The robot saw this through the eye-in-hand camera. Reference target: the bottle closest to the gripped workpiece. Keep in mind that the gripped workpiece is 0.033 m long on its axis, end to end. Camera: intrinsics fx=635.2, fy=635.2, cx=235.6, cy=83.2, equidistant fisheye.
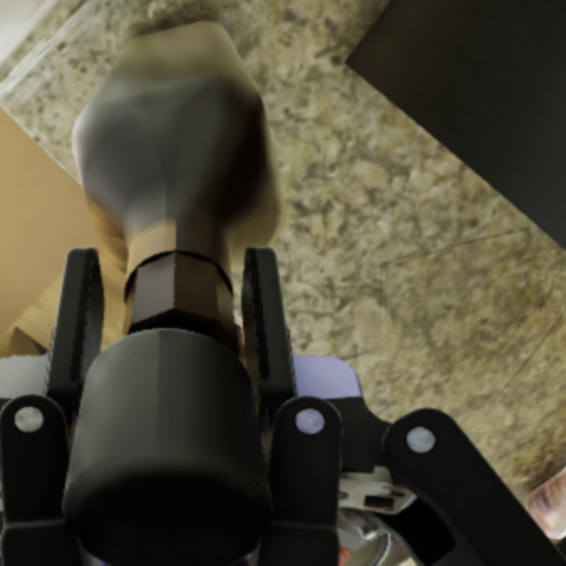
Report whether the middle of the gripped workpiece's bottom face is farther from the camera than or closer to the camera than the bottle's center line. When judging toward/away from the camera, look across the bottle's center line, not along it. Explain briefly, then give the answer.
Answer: Leading end at (168,391), bottle at (178,357)
Gap along the axis ≈ 16.4 mm
Pushed straight on, it lands at (169,342)
Its miss has a component of 15.1 px closer to the camera
Scale that way ≈ 3.79 px/mm
Offset = 15.1 / 3.79 = 4.0 mm
=> Closer
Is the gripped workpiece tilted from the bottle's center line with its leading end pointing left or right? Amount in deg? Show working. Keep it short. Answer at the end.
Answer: Leading end at (168,391)
30 mm back along its center line: (167,512)
If it were straight, that would be at (166,511)
The difference has a component of 1.8 px right
At about 6.8 px/mm, that's 1.8 / 6.8 = 0.3 mm
Its tail end leans asin(0.3 / 30) = 1° that way, so its leading end points left
=> Left, 1°
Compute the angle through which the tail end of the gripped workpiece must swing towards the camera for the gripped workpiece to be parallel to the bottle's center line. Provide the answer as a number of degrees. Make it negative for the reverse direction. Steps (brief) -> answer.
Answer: If it were straight, the gripped workpiece would be seen about 39° from end-on
It's seen about 40° from end-on
Its tail end leans 40 - 39 = 1° farther from the camera, so its leading end points closer to the camera
=> 1
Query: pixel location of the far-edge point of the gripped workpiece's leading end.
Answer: (167,448)
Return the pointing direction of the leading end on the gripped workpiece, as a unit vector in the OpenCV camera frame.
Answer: [-0.08, -0.21, 0.98]
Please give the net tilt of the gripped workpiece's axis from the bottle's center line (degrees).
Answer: 1°
